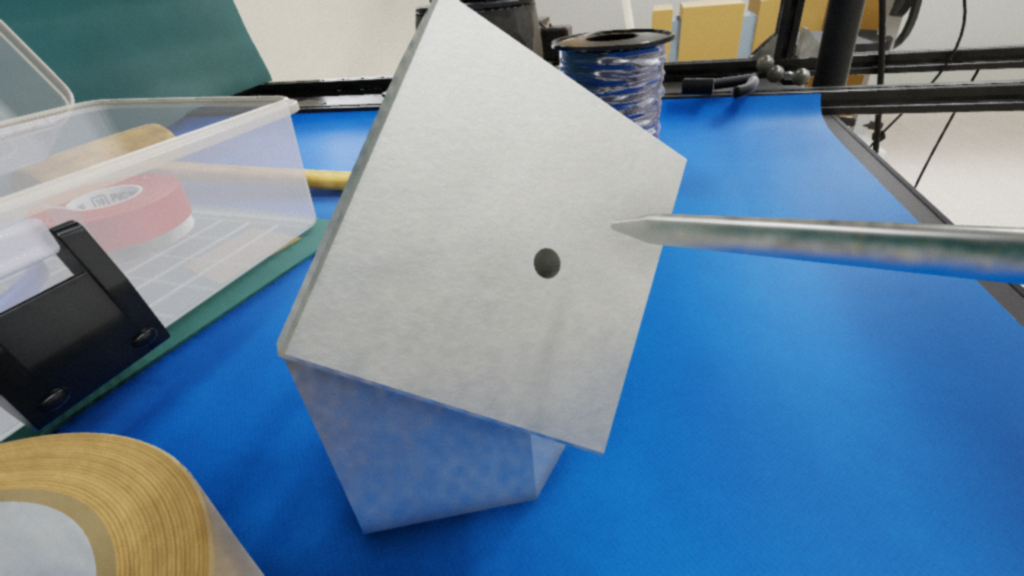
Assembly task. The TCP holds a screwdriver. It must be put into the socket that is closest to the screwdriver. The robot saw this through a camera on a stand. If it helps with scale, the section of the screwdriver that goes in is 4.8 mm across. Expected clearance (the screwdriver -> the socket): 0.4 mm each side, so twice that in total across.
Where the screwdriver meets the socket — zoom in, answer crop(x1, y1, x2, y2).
crop(470, 110, 720, 360)
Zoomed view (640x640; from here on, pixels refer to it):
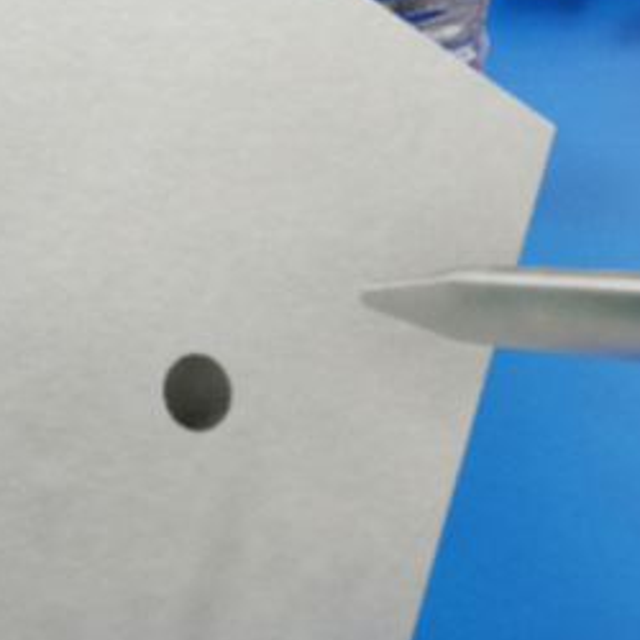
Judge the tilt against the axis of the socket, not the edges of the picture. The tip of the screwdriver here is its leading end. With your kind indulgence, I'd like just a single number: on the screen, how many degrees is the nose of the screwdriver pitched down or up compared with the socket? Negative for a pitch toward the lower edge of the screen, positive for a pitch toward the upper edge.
+12°
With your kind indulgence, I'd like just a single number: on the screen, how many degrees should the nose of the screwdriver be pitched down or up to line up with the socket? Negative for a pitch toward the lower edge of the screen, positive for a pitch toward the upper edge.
-12°
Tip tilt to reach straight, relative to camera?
2° away from the camera.
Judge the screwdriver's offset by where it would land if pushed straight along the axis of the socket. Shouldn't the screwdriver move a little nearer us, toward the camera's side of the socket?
Yes
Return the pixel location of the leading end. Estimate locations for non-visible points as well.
[368, 296]
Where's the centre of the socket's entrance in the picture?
[198, 392]
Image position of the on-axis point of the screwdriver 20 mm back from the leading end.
[626, 315]
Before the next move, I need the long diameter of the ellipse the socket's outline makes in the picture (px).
78 px
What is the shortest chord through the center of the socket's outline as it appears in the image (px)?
67 px
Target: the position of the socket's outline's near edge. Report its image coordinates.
[164, 400]
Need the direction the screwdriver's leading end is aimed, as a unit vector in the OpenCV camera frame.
[-0.51, -0.16, 0.85]
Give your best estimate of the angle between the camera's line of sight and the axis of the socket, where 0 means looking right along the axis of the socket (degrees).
31°
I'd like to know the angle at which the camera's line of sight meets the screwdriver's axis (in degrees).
43°
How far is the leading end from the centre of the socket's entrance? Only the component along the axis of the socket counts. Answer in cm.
1.03 cm
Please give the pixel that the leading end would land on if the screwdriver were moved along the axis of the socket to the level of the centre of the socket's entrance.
[281, 317]
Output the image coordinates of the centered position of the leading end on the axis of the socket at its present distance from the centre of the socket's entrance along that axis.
[279, 379]
